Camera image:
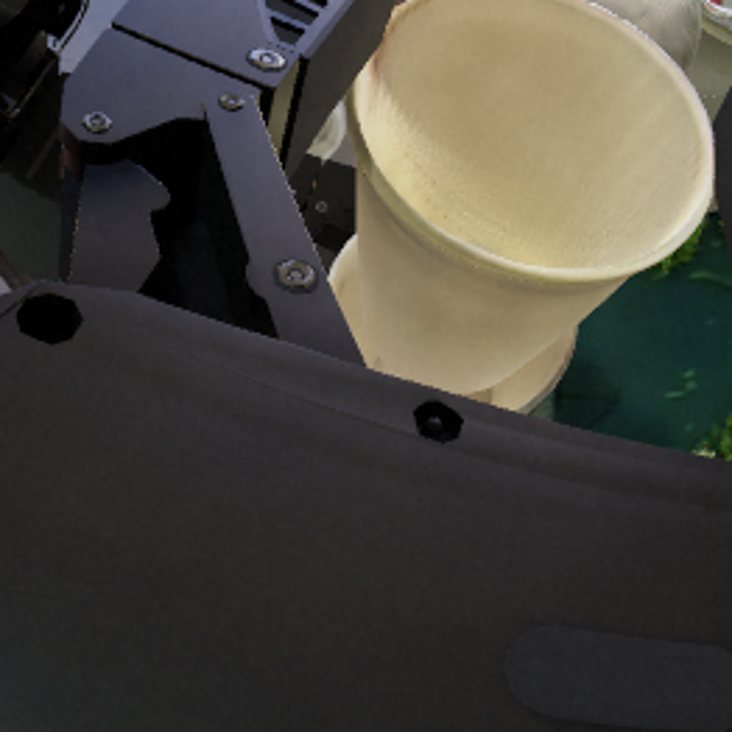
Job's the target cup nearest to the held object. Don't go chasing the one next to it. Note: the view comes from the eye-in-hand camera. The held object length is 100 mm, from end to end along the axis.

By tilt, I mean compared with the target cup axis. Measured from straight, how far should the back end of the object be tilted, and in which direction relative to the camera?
5°, toward the camera
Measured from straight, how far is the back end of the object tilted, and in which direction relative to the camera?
5°, away from the camera
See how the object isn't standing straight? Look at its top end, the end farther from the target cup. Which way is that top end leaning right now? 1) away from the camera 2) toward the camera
1
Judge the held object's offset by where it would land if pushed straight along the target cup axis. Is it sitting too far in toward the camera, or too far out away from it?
Too far in toward the camera
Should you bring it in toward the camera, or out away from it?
Out away from it
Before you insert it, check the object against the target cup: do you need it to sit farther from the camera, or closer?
Farther
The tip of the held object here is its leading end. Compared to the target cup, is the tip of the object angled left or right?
Left.
